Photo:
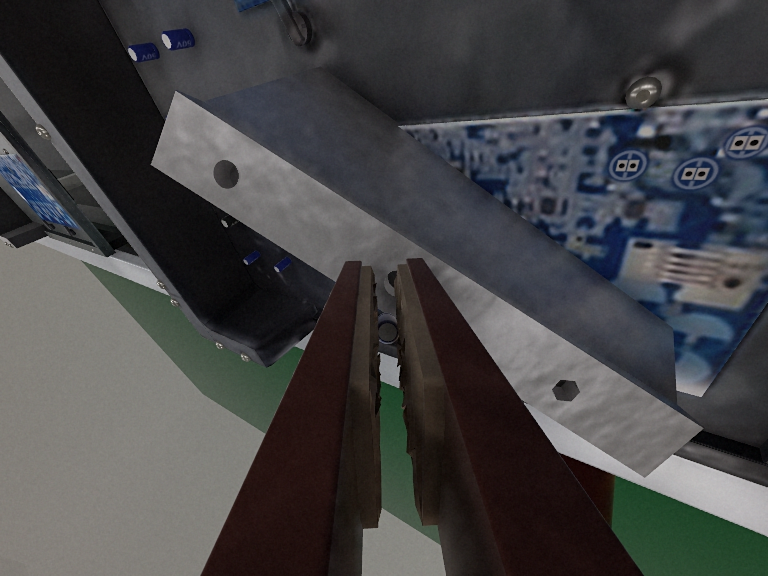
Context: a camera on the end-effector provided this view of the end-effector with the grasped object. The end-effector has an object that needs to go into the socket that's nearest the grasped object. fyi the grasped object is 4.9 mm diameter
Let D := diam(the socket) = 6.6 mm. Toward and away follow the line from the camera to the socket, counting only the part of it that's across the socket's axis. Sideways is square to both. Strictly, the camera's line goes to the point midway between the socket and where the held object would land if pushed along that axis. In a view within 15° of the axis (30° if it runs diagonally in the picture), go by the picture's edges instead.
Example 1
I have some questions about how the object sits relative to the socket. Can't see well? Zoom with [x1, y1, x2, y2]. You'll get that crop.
[320, 250, 460, 390]
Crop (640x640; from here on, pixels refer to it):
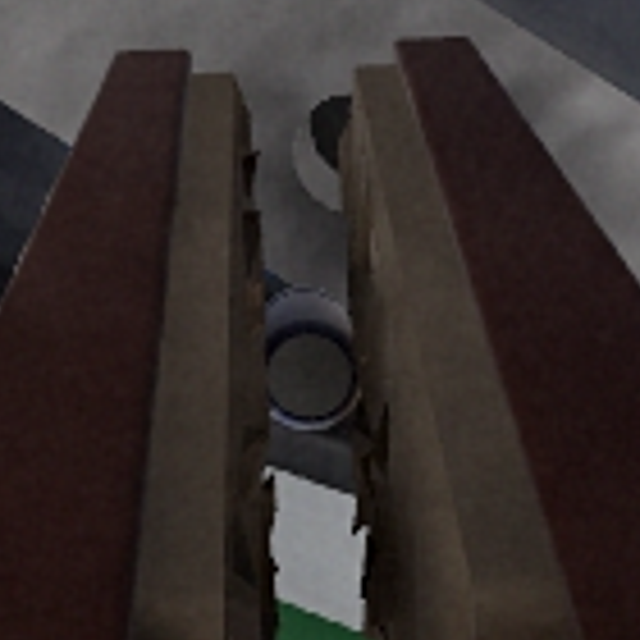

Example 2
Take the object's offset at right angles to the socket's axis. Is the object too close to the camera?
No.

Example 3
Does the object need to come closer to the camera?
Yes.

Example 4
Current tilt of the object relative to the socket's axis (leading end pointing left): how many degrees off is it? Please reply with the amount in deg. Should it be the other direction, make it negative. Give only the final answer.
5

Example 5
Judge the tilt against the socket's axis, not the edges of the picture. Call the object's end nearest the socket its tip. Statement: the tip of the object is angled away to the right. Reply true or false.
false

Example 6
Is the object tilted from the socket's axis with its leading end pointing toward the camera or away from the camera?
away

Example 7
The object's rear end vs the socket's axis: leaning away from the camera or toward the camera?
toward
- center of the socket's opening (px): (355, 154)
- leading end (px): (303, 333)
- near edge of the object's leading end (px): (320, 287)
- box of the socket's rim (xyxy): [294, 93, 417, 213]
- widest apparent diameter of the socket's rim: 125 px
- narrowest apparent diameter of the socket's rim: 119 px

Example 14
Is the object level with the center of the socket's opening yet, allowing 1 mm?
no
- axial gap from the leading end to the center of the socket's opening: 5.9 mm
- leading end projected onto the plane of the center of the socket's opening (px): (318, 294)
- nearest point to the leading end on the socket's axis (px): (342, 183)
